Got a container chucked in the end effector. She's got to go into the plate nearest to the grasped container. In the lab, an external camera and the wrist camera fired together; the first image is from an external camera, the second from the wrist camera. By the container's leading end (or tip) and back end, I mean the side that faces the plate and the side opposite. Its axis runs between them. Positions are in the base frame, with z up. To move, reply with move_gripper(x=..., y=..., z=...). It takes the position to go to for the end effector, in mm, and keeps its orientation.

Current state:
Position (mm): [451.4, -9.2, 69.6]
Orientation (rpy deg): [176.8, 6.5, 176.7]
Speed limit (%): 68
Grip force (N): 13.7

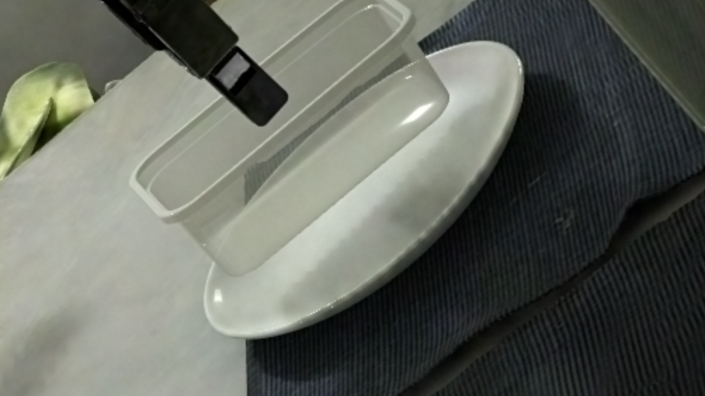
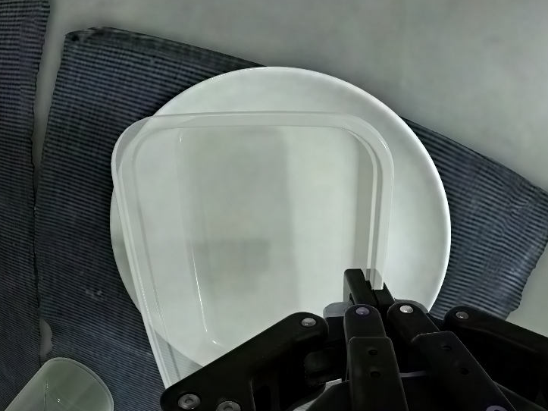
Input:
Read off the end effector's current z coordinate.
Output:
69.6
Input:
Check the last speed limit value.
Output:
68%
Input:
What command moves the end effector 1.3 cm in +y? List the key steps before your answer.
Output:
Now at [451.4, -9.2, 69.6]
Move by [0.0, 13.0, 0.0]
x: 451.4 + 0.0 = 451.4
y: -9.2 + 13.0 = 3.8
z: 69.6 + 0.0 = 69.6
=> move_gripper(x=451.4, y=3.8, z=69.6)
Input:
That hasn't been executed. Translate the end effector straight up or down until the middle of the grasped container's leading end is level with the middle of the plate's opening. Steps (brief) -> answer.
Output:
Now at [451.4, -9.2, 69.6]
Move by [0.0, 0.0, -14.7]
x: 451.4 + 0.0 = 451.4
y: -9.2 + 0.0 = -9.2
z: 69.6 - 14.7 = 54.9
=> move_gripper(x=451.4, y=-9.2, z=54.9)
